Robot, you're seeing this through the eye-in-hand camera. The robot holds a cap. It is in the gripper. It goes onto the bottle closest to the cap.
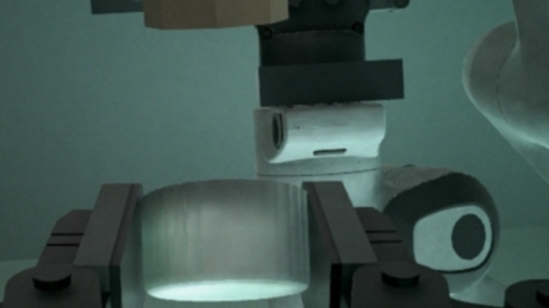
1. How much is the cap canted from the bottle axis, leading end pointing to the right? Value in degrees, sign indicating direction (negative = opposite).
1
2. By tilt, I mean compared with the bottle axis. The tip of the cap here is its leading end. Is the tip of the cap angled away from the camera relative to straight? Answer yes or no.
yes
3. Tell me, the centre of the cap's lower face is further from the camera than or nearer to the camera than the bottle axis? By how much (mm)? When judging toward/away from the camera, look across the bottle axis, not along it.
Hard to tell from this view: somewhere between 7.0 mm nearer and 4.0 mm further. I'd look again from closer, or from another side.
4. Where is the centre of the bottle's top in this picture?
(216, 23)
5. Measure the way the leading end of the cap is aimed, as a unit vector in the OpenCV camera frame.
[-0.03, -0.97, 0.25]
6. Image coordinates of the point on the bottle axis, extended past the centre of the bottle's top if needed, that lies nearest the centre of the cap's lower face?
(225, 198)
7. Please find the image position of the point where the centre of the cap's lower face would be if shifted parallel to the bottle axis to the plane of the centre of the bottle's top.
(215, 23)
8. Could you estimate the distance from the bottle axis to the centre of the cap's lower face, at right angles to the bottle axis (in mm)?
0.3 mm
